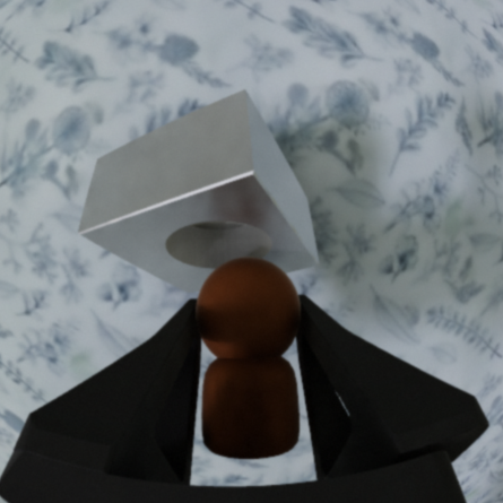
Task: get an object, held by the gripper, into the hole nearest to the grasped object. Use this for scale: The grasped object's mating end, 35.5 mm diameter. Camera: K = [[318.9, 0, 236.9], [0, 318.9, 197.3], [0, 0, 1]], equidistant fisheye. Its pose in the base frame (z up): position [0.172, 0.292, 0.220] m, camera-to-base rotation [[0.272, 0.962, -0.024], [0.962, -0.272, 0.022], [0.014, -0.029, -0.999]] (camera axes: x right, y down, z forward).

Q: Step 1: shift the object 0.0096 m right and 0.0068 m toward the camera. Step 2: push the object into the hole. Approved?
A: Not yet. That move goes the wrong way. Tilt the object's back end 8 deg toward the camera, pivoting on its leading end. Move the object 0.0096 m left and 0.0068 m toward the camera. Then guide it straight in.
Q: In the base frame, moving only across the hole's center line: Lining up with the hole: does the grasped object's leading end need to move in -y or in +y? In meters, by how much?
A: -y, 0.0084 m
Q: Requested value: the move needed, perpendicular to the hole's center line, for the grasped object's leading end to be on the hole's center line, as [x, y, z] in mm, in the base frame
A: [-5.9, -8.4, 5.7]
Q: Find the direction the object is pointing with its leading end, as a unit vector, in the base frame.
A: [-0.87, 0.23, -0.43]
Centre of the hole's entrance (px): (218, 248)
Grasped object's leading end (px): (246, 258)
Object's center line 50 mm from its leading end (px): (250, 400)
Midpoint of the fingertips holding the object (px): (247, 310)
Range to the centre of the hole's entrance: 10.9 cm
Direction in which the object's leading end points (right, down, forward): [-0.02, -0.89, 0.46]
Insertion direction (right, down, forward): [-0.04, -0.82, 0.57]
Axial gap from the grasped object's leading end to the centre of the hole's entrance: 0.0013 m
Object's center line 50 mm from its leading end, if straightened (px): (255, 401)
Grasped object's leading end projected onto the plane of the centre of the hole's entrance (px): (246, 255)
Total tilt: 8 deg
